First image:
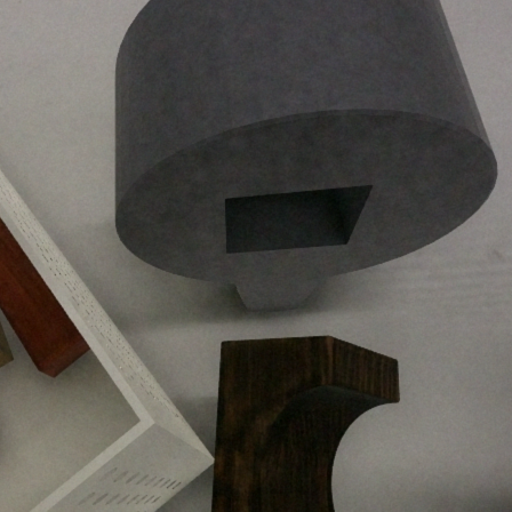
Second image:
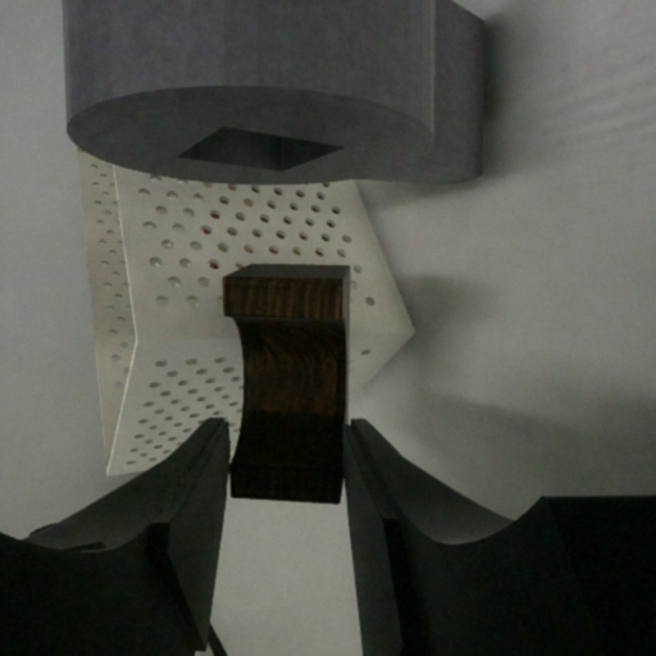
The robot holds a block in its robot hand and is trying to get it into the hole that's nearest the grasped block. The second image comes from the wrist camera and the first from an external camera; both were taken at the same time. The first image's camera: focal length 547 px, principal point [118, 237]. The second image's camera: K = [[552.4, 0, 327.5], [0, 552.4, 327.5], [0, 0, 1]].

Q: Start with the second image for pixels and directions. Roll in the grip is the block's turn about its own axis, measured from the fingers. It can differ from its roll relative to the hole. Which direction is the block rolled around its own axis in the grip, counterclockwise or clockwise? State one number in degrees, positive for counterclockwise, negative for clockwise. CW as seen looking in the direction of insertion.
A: 8.9
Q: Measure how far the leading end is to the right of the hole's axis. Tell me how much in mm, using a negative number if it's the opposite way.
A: 8.3
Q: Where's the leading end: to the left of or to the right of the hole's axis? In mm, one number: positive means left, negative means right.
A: -8.3
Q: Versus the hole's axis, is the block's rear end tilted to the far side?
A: yes
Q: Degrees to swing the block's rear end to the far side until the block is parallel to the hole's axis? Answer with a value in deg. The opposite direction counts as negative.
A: -9.3
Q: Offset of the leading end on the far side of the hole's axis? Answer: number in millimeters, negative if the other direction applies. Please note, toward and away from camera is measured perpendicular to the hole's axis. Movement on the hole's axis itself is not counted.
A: 3.6
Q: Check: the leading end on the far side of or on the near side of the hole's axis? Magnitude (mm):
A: 3.6 mm to the far side
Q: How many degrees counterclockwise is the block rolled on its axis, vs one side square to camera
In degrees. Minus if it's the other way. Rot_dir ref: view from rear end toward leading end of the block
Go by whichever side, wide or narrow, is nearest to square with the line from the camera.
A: 9.7
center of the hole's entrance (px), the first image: [291, 223]
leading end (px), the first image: [307, 349]
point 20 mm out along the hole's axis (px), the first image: [302, 300]
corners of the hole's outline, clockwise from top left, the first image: [224, 198], [373, 184], [346, 244], [226, 253]
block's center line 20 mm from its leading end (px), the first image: [307, 438]
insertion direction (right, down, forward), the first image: [0.00, -0.90, 0.43]
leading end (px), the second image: [291, 270]
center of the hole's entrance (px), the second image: [257, 152]
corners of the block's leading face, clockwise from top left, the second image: [221, 276], [250, 263], [350, 264], [342, 278]
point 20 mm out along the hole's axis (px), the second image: [259, 232]
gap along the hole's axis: 29.3 mm
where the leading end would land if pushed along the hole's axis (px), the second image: [290, 156]
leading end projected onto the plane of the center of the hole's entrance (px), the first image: [290, 238]
